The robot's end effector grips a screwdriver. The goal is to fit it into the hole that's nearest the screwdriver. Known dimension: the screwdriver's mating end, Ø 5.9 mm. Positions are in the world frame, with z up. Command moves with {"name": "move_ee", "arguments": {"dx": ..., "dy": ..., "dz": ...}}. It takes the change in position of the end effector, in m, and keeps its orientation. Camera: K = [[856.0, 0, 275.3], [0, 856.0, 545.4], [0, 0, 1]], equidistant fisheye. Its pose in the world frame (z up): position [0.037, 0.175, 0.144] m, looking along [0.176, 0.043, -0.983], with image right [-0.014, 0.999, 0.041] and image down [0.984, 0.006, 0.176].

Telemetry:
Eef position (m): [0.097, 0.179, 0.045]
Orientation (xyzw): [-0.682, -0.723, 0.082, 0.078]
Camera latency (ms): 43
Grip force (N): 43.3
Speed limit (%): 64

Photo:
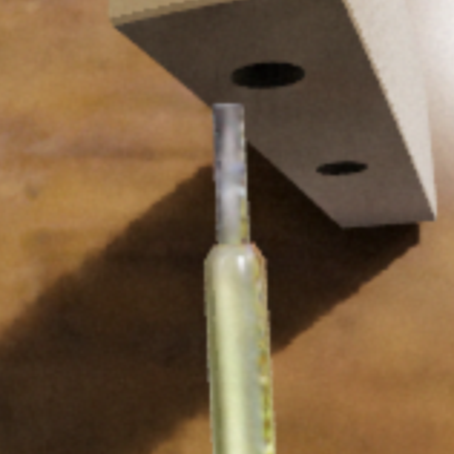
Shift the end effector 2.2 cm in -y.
{"name": "move_ee", "arguments": {"dx": 0.000, "dy": -0.022, "dz": 0.000}}

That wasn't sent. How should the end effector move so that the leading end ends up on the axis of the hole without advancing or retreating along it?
{"name": "move_ee", "arguments": {"dx": 0.000, "dy": 0.004, "dz": 0.002}}

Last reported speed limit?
64%
